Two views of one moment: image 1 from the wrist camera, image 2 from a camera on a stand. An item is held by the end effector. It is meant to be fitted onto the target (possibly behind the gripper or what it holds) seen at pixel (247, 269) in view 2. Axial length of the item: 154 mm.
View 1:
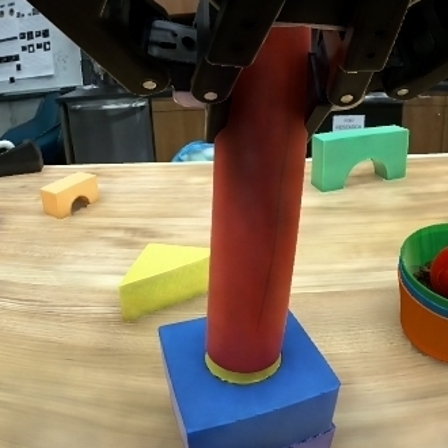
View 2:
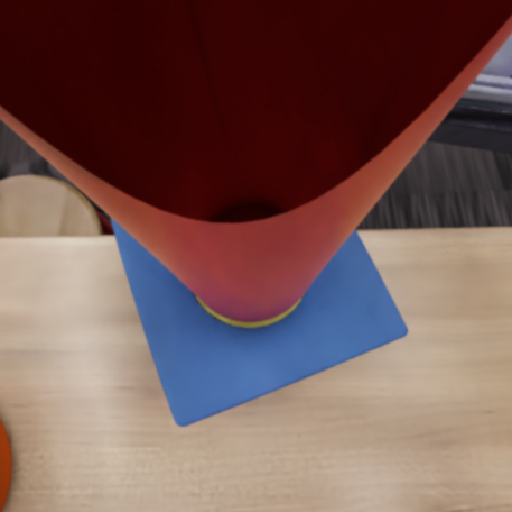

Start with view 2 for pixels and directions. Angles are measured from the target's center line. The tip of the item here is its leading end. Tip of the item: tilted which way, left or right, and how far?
4° to the right

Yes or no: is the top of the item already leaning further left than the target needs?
yes

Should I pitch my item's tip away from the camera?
No.

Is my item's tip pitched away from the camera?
Yes.

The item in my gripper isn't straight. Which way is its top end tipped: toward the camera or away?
Toward the camera.
